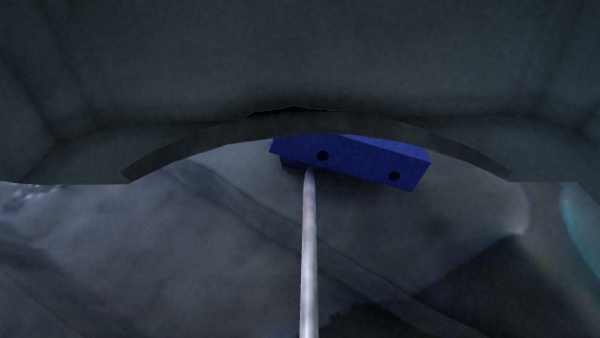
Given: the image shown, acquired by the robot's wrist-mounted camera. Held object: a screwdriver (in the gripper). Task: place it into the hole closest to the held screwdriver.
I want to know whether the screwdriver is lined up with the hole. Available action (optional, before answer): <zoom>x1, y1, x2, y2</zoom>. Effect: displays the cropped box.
<zoom>270, 110, 370, 210</zoom>
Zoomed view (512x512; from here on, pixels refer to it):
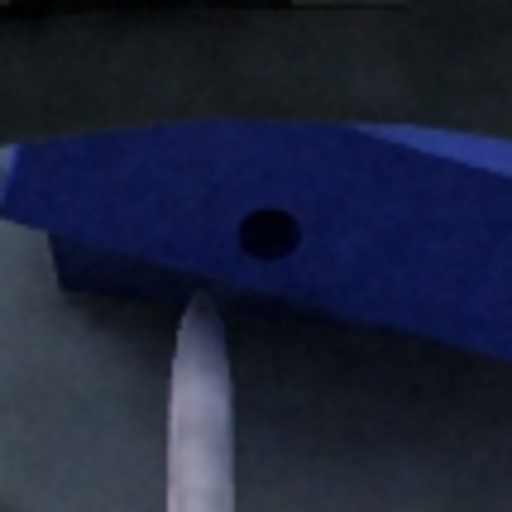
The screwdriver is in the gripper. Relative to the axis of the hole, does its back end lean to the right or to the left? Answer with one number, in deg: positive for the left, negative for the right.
-1
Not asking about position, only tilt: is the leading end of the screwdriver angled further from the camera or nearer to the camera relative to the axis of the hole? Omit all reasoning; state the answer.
further
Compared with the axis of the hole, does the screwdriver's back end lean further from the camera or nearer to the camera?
nearer
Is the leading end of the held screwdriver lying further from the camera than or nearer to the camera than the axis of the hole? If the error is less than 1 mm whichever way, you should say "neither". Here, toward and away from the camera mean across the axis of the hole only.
further
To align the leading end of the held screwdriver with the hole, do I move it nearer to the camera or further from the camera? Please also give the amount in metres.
0.0023 m nearer
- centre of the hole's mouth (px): (269, 234)
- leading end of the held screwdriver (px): (201, 295)
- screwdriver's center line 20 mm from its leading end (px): (202, 409)
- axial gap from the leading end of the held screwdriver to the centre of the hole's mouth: 0.0075 m
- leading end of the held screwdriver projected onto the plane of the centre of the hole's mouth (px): (201, 254)
